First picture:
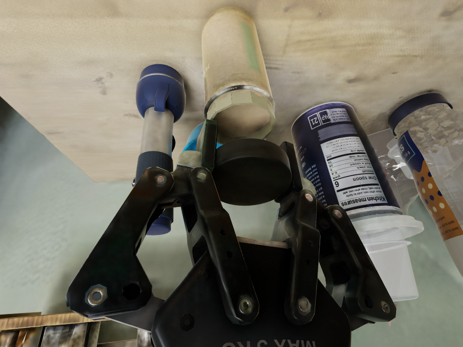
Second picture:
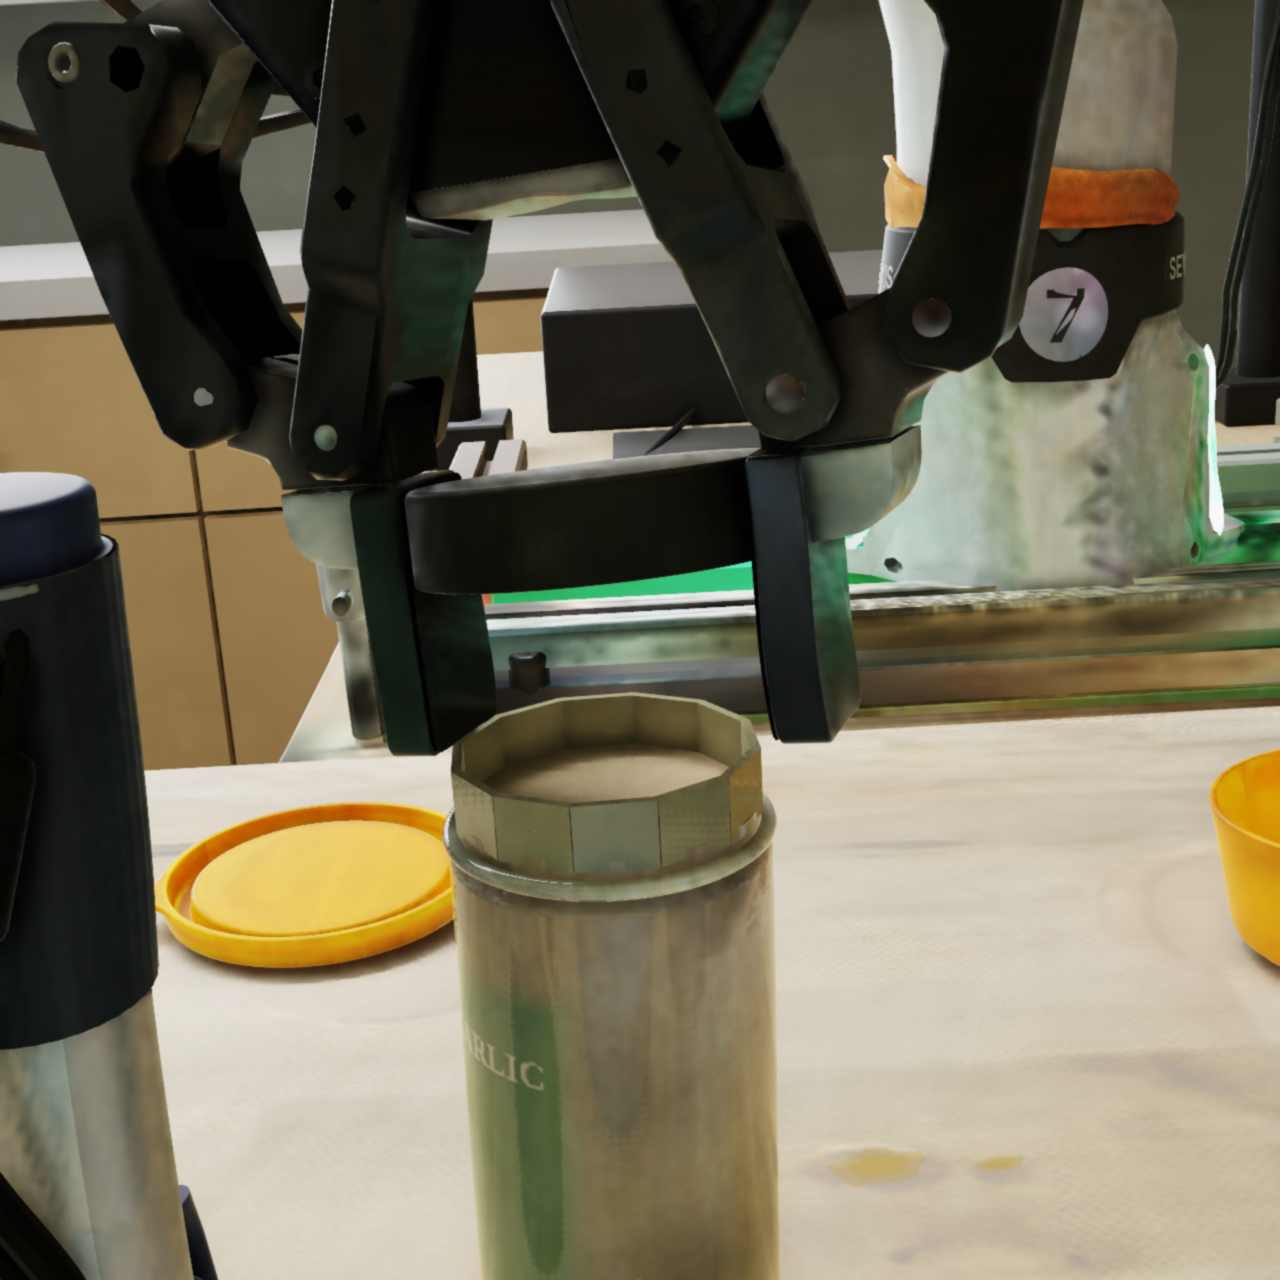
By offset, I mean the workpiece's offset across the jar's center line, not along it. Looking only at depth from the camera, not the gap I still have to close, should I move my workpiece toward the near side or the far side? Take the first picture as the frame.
Toward the near side.

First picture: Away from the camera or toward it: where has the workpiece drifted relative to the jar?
Away from it

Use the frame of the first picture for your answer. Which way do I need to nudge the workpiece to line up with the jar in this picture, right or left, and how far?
Left, 0.7 mm

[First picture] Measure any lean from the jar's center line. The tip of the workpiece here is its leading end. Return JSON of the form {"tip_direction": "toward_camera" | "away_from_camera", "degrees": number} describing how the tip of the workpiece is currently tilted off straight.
{"tip_direction": "away_from_camera", "degrees": 10}

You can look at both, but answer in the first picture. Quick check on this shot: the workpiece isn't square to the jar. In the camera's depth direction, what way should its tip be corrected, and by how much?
Toward the camera, 10°

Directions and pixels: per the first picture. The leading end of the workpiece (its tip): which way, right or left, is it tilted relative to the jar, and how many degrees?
Right, 2°

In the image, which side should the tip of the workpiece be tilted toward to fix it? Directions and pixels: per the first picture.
Left
